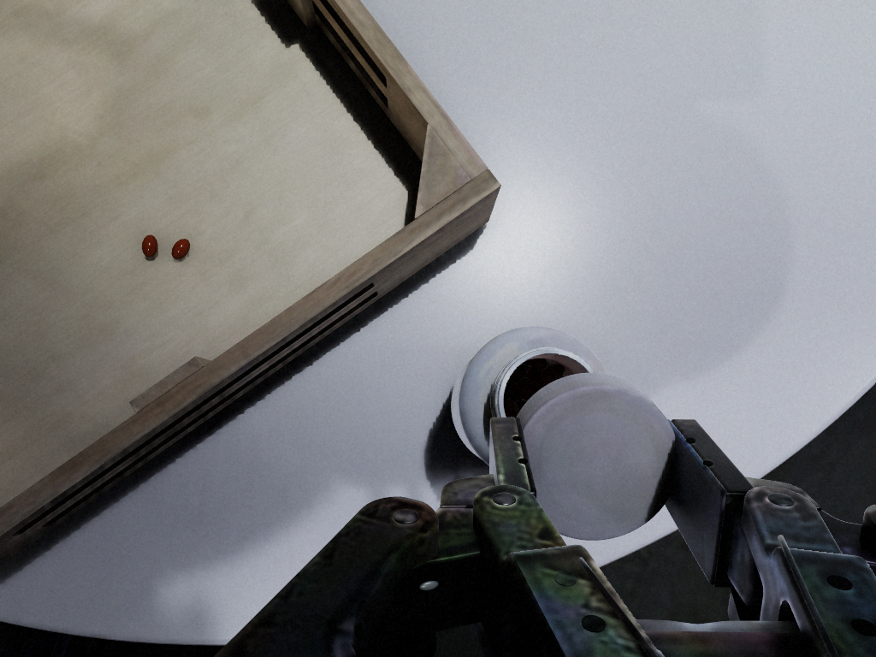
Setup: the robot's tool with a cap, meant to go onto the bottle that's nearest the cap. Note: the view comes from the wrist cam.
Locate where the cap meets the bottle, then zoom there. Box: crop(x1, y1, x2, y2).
crop(380, 260, 750, 630)
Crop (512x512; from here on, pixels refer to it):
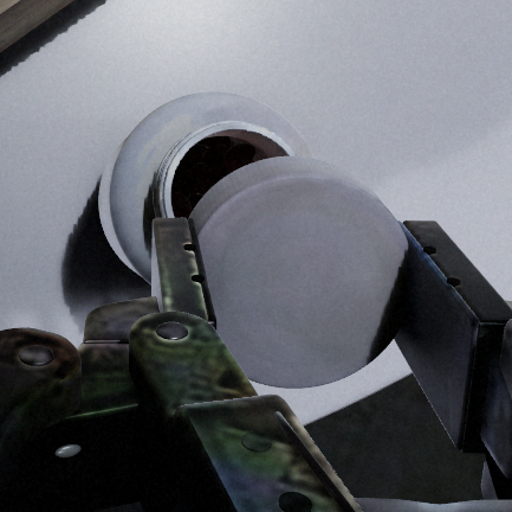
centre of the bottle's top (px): [237, 196]
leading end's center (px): [286, 260]
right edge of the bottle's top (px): [312, 196]
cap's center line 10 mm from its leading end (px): [298, 283]
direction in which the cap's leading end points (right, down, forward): [0.01, -0.21, 0.98]
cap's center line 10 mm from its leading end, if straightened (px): [301, 263]
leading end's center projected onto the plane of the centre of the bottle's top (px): [238, 251]
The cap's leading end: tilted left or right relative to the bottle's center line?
right
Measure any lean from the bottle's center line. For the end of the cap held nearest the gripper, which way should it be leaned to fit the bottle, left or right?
right
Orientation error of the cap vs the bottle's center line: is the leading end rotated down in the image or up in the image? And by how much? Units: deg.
20° up
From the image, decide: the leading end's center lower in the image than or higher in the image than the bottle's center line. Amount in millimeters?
12.5 mm lower
